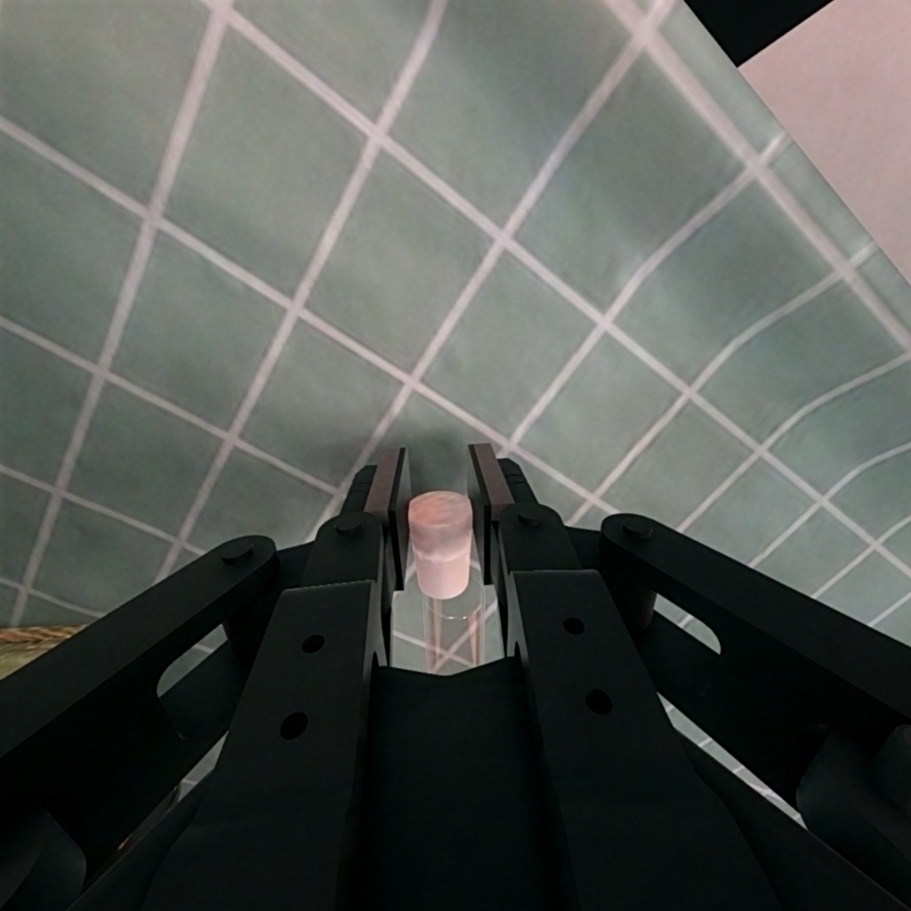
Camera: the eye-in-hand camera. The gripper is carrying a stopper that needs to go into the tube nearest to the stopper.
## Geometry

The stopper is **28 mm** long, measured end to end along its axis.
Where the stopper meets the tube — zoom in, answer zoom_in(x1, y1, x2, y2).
zoom_in(340, 460, 540, 660)
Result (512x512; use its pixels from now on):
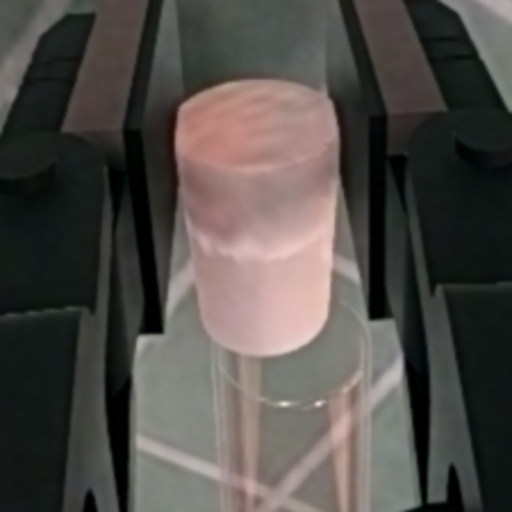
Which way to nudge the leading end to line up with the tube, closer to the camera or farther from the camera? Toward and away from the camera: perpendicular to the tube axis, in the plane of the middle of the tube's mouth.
Closer
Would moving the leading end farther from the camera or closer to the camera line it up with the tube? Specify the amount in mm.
Closer, 3.0 mm
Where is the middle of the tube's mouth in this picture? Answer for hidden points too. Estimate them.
(291, 342)
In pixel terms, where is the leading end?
(264, 312)
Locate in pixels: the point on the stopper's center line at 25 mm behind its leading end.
(257, 142)
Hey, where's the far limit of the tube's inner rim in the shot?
(288, 292)
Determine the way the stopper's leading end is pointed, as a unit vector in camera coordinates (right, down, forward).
[0.02, 0.91, 0.41]
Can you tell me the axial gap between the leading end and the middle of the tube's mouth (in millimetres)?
2.3 mm
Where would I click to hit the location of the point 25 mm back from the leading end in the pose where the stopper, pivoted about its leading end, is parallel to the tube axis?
(257, 142)
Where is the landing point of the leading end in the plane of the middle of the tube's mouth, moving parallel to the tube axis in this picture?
(265, 326)
